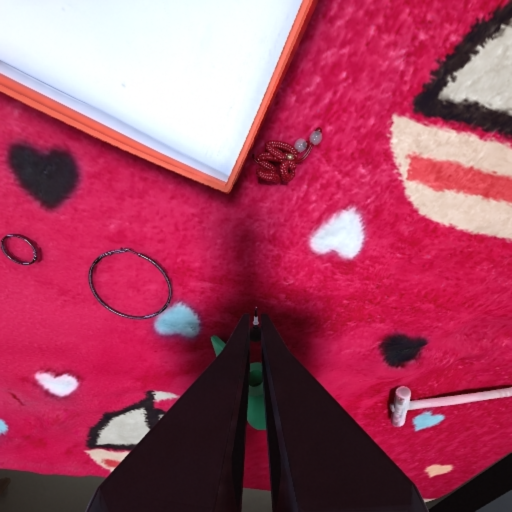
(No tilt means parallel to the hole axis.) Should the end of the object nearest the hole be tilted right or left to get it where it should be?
right

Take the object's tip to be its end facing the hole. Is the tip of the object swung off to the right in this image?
No.

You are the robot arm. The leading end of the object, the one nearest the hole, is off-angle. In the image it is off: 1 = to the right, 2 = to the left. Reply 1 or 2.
2

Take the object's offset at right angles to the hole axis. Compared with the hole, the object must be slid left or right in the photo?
Left

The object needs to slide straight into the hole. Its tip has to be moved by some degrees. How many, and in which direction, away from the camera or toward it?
13 degrees, away from the camera.

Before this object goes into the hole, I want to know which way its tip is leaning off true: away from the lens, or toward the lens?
Toward the lens
